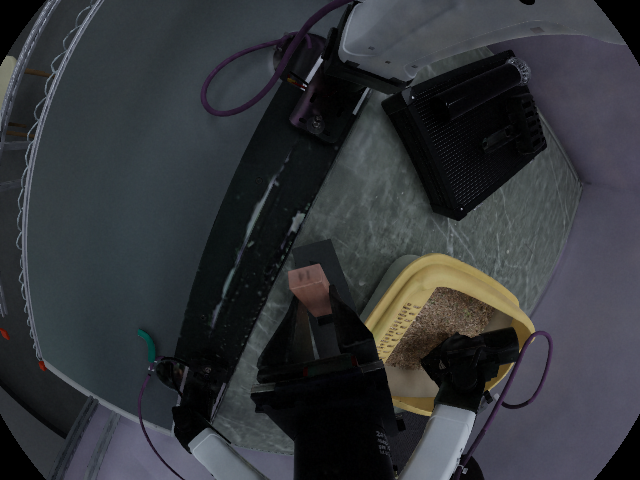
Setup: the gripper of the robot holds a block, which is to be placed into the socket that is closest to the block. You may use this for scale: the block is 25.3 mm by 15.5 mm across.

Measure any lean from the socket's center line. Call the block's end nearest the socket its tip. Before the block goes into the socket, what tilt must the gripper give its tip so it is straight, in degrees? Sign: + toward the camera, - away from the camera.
+4°
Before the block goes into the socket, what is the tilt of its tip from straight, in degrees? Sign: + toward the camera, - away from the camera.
-4°
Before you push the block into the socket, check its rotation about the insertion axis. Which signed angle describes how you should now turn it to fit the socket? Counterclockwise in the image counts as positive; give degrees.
+6°
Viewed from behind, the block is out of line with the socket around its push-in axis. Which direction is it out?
Clockwise
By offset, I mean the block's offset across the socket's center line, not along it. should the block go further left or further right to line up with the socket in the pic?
further right
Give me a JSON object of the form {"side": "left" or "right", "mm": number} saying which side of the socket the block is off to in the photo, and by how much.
{"side": "left", "mm": 2.1}
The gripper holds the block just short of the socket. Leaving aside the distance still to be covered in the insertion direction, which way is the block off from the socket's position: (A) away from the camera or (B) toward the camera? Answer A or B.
A
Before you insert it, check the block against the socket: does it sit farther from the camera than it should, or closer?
Farther
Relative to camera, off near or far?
Far
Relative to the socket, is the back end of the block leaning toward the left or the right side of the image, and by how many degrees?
Toward the left side, 8 degrees
